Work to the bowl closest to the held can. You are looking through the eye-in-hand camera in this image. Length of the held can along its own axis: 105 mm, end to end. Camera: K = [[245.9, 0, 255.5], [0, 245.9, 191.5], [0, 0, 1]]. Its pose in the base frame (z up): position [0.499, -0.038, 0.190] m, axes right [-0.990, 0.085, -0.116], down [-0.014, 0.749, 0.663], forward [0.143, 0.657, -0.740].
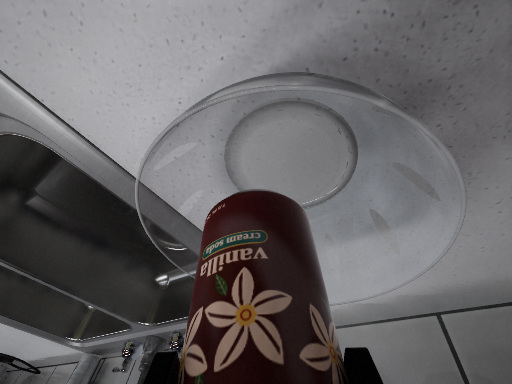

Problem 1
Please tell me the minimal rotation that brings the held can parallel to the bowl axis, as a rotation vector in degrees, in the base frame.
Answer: [1, 8, 0]

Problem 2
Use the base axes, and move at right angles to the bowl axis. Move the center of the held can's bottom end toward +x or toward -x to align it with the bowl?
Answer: -x

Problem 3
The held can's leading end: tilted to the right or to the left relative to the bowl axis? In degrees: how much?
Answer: 8 degrees left

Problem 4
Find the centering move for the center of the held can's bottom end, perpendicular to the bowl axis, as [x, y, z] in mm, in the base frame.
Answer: [-16.3, 28.0, 0.0]

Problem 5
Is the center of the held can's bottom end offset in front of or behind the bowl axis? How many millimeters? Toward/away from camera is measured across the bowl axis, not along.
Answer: 26.3 mm in front

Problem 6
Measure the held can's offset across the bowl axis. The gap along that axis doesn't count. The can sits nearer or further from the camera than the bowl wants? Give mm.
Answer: Nearer, 26.3 mm.

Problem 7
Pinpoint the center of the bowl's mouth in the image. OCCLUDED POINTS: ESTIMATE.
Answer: [286, 240]

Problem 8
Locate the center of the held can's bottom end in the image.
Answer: [256, 218]

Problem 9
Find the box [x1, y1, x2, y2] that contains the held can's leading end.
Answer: [215, 187, 297, 242]

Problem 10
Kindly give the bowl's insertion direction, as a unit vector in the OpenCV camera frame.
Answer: [0.12, -0.66, 0.74]

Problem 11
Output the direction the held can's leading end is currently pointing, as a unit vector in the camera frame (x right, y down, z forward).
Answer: [-0.02, -0.67, 0.74]

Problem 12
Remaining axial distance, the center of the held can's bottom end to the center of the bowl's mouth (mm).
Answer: 6.6 mm

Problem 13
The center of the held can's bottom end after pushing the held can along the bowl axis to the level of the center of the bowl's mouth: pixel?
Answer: [258, 209]
